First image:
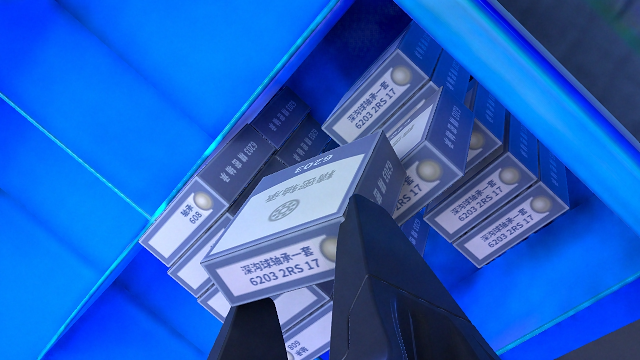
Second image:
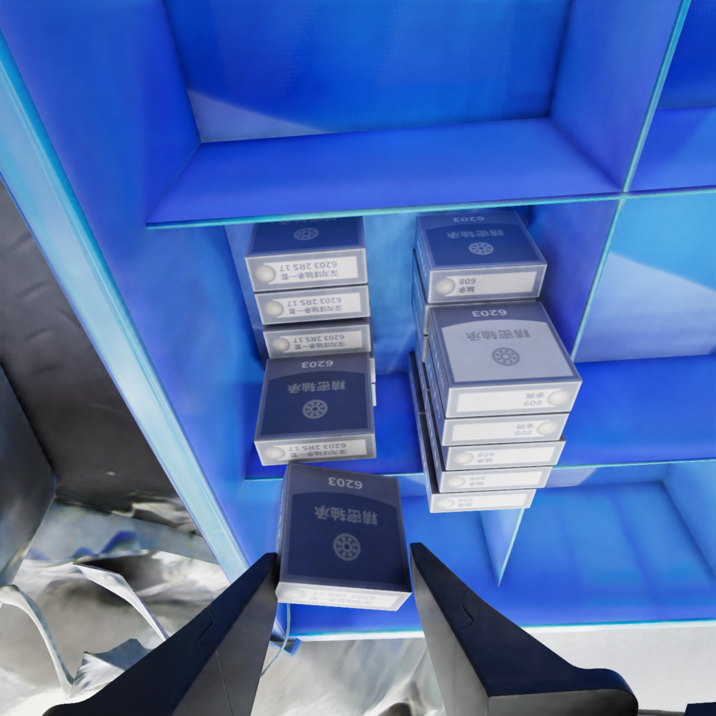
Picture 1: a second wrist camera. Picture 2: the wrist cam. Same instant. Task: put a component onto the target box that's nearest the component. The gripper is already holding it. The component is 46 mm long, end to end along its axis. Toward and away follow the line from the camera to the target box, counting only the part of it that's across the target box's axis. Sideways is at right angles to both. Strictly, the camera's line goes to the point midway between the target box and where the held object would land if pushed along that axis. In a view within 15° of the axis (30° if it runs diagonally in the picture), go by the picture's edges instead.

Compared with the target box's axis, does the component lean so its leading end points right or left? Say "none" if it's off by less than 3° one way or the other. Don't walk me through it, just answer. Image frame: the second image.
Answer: none

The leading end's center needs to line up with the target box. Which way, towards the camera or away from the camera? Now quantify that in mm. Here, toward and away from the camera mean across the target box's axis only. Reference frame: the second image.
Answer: Away, 2.0 mm

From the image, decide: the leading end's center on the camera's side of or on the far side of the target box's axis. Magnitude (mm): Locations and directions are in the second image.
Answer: Camera's side, 2.0 mm

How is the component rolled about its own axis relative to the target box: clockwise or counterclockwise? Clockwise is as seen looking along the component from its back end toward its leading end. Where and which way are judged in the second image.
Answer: Clockwise

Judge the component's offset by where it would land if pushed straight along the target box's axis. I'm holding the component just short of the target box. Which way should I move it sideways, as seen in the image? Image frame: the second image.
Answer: Left.

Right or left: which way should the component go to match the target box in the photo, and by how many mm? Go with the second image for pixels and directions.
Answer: Left, 4.9 mm

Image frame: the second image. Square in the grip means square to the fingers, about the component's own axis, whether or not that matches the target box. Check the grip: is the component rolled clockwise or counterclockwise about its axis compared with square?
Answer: Clockwise
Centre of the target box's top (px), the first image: (372, 104)
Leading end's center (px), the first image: (332, 175)
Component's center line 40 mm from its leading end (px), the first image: (289, 252)
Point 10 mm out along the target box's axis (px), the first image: (366, 115)
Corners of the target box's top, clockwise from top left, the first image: (397, 46), (431, 78), (349, 155), (319, 128)
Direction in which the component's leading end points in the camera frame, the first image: [0.29, -0.50, 0.82]
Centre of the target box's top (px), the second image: (328, 398)
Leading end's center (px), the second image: (339, 481)
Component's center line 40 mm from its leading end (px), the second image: (341, 581)
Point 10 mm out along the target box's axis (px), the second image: (328, 414)
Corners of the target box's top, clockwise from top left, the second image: (278, 389), (375, 383), (377, 407), (284, 413)
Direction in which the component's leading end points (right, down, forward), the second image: [-0.04, -0.66, 0.75]
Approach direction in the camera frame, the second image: [-0.03, -0.68, 0.74]
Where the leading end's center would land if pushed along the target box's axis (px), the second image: (339, 395)
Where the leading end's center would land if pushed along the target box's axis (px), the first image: (366, 116)
